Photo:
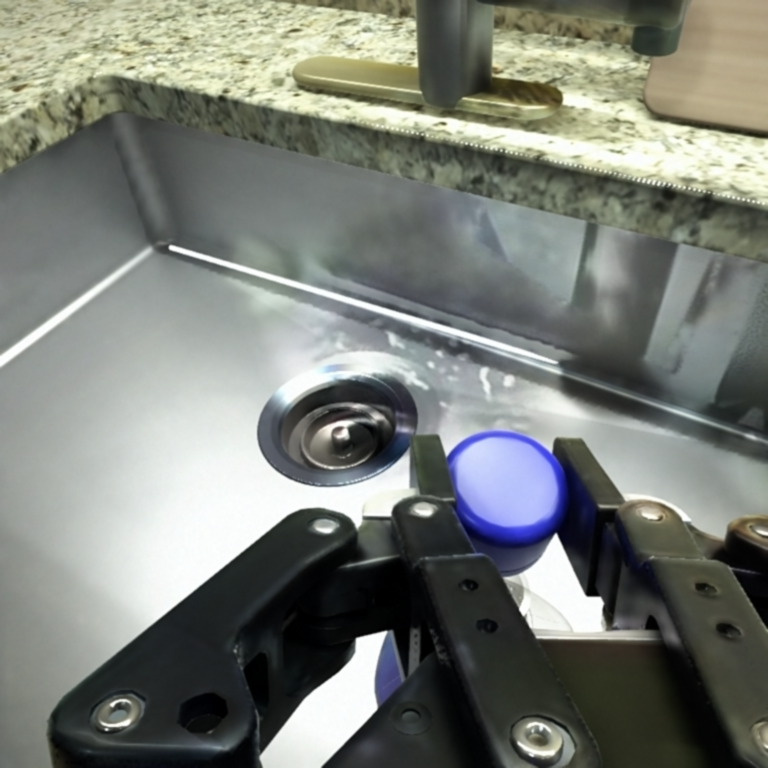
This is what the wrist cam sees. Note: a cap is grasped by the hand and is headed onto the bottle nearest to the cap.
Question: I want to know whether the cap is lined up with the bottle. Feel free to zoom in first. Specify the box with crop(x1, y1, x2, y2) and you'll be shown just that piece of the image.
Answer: crop(330, 400, 590, 660)
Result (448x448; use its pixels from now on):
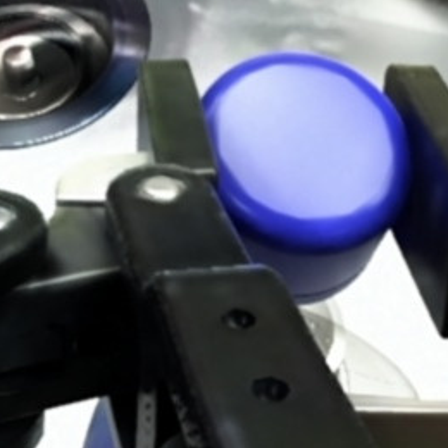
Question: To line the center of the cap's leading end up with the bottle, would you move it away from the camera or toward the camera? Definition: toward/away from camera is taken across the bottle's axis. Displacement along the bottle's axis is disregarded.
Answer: toward
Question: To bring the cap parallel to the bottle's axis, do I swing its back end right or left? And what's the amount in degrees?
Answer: left, 7°
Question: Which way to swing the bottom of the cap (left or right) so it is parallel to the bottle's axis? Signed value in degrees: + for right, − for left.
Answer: +7
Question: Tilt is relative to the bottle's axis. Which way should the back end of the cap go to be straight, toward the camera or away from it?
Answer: Away from the camera, by 7°.
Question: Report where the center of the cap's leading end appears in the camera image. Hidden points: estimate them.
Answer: (278, 208)
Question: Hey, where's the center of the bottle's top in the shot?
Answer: (268, 326)
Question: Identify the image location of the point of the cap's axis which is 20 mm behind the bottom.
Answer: (301, 145)
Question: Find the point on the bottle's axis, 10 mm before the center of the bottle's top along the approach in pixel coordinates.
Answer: (270, 296)
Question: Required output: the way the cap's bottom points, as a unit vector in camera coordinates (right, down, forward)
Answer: [-0.03, 0.59, 0.81]
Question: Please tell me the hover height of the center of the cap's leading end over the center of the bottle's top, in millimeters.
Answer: 32 mm
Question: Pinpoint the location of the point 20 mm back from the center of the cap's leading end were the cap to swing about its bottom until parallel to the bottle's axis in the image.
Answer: (284, 128)
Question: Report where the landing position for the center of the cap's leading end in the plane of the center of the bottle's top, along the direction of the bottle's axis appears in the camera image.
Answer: (270, 311)
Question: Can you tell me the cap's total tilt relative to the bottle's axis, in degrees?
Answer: 10°
